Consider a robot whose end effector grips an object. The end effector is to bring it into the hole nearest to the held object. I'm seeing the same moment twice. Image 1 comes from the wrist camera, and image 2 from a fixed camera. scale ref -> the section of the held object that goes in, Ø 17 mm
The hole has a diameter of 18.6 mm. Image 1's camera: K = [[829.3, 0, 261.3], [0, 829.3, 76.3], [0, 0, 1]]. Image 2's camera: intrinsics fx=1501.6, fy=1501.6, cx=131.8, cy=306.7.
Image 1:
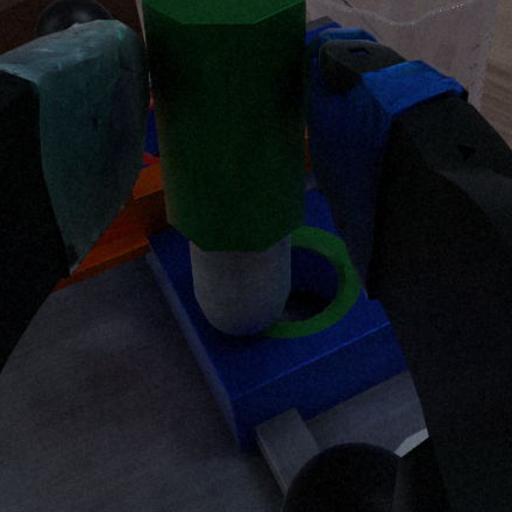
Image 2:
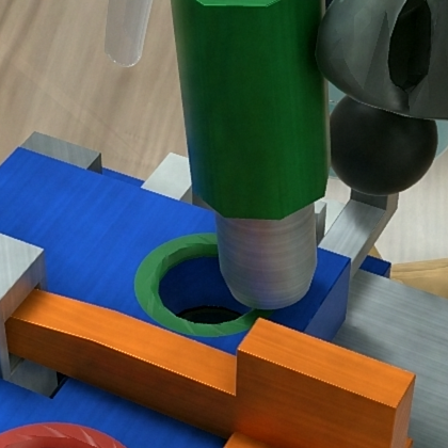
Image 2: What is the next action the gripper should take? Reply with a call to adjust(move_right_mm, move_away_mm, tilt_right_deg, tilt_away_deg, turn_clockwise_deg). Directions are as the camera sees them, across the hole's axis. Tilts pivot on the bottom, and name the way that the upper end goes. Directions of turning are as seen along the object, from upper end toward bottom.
adjust(-10.8, 1.8, 5, -2, 0)
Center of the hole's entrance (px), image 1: (289, 277)
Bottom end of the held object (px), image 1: (243, 304)
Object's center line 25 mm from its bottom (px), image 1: (237, 197)
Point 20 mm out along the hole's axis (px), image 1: (279, 199)
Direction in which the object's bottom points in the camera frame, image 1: [0.03, 0.84, 0.54]
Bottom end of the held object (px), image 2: (269, 283)
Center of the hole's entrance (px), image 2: (209, 283)
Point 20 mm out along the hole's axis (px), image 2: (209, 198)
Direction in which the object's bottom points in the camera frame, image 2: [0.12, 0.73, 0.67]
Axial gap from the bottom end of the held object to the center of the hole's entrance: 2.0 mm
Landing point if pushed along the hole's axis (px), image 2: (269, 291)
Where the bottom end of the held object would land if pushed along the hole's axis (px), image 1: (245, 312)
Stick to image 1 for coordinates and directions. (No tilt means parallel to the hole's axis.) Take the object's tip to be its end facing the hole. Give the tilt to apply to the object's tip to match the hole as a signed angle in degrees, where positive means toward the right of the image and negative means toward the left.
+5°
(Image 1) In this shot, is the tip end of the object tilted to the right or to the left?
It's tilted to the left.
